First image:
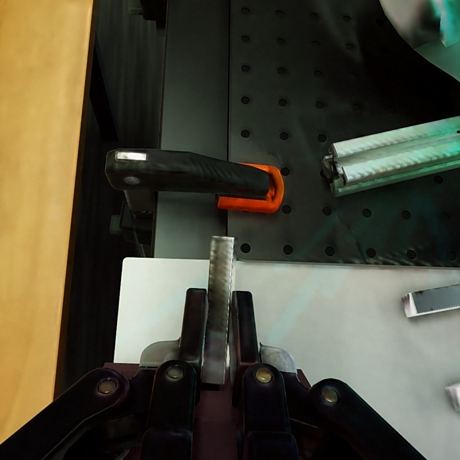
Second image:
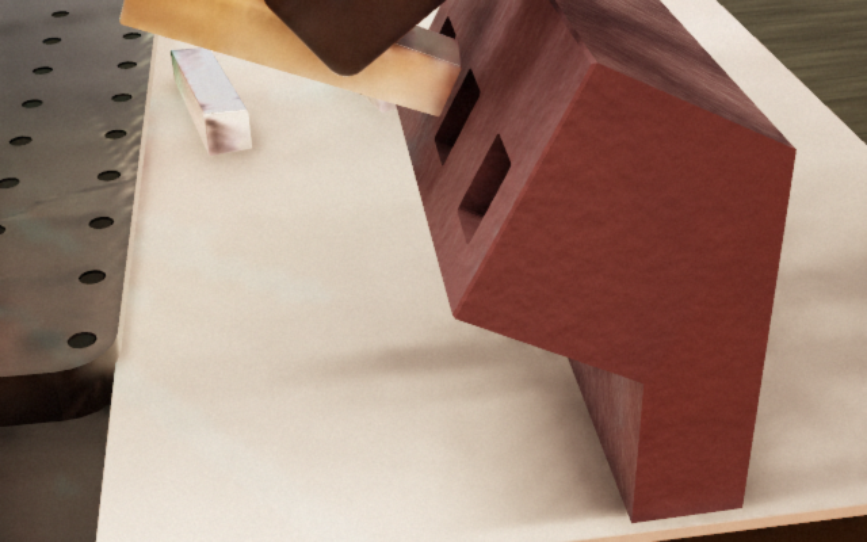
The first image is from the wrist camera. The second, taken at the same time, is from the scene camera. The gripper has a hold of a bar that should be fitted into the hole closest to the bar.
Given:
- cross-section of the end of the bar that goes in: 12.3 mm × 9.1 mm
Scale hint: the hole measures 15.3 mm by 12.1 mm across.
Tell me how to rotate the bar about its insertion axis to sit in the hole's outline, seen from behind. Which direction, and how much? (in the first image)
Counterclockwise, 13 degrees

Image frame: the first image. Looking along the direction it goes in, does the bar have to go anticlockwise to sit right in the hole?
Yes

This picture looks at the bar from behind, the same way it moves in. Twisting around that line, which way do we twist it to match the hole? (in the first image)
Counterclockwise.

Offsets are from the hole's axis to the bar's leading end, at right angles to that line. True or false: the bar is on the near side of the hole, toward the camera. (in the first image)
True

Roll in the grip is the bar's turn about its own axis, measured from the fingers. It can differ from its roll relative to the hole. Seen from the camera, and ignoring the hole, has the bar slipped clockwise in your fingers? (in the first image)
Yes

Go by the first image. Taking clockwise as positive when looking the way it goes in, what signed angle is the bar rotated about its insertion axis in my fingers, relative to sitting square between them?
10°

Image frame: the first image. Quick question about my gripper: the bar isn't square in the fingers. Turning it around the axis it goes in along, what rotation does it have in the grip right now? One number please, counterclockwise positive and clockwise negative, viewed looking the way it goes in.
-10°

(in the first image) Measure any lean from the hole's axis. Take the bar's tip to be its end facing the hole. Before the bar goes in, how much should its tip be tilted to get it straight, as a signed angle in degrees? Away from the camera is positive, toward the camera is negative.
+5°

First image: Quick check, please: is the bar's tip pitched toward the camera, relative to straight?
Yes

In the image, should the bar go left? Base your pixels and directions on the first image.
Yes
